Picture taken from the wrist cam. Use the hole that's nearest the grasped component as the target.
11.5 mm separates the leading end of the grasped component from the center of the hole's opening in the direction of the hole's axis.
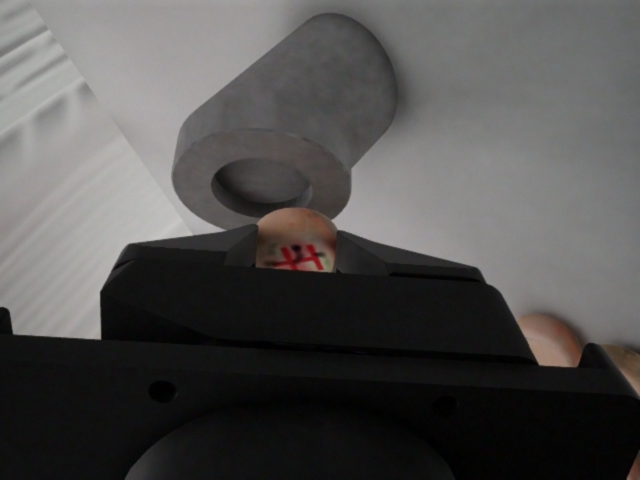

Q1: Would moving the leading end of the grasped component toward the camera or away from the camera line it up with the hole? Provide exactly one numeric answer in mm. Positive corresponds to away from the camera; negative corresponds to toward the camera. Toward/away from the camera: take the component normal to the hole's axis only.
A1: -5

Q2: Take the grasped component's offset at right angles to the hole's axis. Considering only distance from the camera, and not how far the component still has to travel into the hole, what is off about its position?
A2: It is too far from the camera

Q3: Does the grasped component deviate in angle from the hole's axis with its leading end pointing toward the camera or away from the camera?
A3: Away

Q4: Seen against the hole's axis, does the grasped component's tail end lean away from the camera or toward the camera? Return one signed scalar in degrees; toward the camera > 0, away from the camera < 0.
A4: 7
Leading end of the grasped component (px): (296, 233)
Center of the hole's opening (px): (261, 190)
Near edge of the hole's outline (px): (262, 158)
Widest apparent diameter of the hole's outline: 102 px
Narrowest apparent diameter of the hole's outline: 60 px
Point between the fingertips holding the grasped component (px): (295, 247)
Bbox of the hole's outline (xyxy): [211, 157, 312, 218]
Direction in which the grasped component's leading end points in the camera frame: [0.01, -0.77, 0.63]
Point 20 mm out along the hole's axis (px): (257, 245)
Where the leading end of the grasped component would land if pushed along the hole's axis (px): (298, 203)
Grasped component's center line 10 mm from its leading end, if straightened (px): (295, 262)
